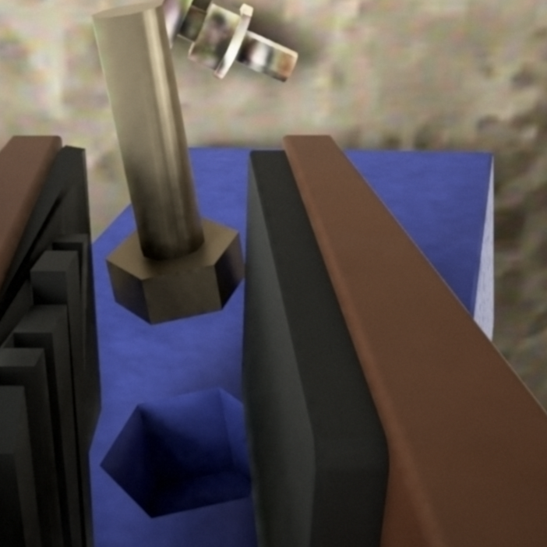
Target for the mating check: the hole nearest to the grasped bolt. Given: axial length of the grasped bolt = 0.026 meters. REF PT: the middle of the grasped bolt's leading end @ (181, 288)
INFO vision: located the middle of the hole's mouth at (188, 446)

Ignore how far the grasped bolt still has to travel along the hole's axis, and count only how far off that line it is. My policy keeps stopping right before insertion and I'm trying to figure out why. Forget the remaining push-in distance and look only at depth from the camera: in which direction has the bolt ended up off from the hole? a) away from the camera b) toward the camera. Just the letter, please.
b

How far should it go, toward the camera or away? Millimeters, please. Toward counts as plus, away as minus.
-0.9 mm

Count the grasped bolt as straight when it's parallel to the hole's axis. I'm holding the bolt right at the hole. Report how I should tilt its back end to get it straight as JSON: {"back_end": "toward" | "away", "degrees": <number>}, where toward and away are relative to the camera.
{"back_end": "toward", "degrees": 4}

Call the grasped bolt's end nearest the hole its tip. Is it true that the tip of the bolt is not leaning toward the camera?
No
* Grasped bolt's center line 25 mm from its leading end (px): (128, 21)
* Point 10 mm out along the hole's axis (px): (171, 370)
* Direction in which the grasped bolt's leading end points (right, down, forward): [0.16, 0.93, 0.33]
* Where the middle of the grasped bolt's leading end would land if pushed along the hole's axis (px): (212, 446)
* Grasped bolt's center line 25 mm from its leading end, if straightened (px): (128, 26)
